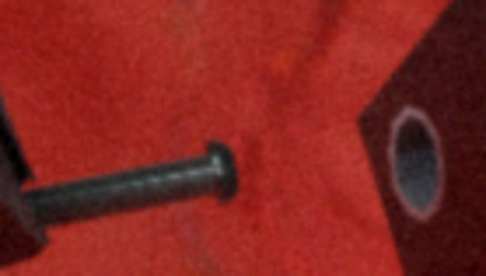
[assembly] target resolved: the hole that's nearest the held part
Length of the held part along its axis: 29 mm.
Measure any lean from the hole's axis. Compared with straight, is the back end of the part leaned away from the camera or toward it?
Away from the camera
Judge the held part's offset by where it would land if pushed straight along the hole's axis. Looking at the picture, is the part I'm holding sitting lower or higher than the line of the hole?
higher
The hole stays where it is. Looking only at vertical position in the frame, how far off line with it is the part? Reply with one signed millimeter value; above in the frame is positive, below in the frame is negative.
+2 mm
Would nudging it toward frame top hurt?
Yes
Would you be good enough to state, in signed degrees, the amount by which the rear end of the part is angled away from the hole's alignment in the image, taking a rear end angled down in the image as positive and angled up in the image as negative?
+5°
